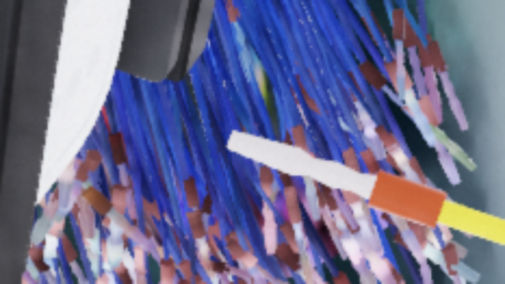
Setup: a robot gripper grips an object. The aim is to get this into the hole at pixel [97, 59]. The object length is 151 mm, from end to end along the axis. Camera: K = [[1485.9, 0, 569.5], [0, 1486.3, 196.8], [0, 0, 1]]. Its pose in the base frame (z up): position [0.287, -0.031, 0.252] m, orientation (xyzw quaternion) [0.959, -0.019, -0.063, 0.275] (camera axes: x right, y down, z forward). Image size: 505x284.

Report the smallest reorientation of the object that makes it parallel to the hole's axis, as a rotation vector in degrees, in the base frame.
[0, -1, 0]
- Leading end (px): [230, 139]
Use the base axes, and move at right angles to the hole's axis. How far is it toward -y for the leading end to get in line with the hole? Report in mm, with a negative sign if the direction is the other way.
0
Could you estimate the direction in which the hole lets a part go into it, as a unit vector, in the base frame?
[-0.92, 0.39, 0.00]
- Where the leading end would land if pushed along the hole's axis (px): [78, 86]
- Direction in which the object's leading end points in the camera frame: [-0.94, -0.32, -0.10]
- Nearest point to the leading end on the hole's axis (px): [246, 111]
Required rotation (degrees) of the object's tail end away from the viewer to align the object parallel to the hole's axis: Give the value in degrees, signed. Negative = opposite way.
-1
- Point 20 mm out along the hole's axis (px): [332, 141]
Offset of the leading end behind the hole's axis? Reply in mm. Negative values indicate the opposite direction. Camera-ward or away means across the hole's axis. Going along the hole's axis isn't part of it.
-3
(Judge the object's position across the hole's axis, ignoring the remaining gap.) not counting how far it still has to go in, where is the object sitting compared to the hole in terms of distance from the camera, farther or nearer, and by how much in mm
nearer, 3 mm
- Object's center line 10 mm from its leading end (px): [350, 180]
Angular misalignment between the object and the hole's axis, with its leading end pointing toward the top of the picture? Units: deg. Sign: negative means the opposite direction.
-1
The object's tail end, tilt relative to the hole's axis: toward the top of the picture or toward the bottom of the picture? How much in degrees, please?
1° up
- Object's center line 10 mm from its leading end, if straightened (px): [349, 181]
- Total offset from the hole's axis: 4 mm
